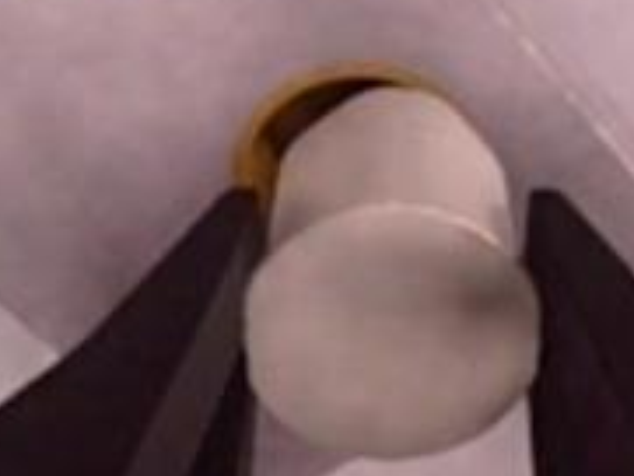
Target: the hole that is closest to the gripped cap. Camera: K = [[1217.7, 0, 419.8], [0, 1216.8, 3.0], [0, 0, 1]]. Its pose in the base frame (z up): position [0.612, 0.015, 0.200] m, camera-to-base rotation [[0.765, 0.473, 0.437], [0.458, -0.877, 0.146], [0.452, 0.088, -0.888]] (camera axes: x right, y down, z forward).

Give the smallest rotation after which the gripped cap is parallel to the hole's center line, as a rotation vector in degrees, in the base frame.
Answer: [0, 1, 1]
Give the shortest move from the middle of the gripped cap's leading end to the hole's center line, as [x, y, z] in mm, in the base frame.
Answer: [-2.8, -1.6, -1.5]
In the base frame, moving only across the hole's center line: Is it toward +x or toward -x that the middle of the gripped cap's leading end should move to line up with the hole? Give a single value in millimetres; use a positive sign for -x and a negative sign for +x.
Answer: +2.8
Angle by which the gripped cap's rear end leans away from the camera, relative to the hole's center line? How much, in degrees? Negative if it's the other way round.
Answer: -0.9
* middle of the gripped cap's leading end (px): [391, 190]
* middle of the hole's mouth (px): [359, 179]
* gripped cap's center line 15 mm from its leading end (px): [391, 268]
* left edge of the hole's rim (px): [245, 178]
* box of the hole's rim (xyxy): [245, 77, 471, 274]
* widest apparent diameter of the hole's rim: 227 px
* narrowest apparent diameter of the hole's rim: 197 px
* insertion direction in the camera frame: [-0.03, -0.37, 0.93]
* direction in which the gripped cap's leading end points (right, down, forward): [-0.02, -0.36, 0.93]
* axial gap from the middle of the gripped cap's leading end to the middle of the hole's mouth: 2.3 mm
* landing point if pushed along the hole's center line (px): [391, 179]
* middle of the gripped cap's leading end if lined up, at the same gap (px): [358, 190]
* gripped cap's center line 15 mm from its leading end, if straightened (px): [392, 271]
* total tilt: 1.1°
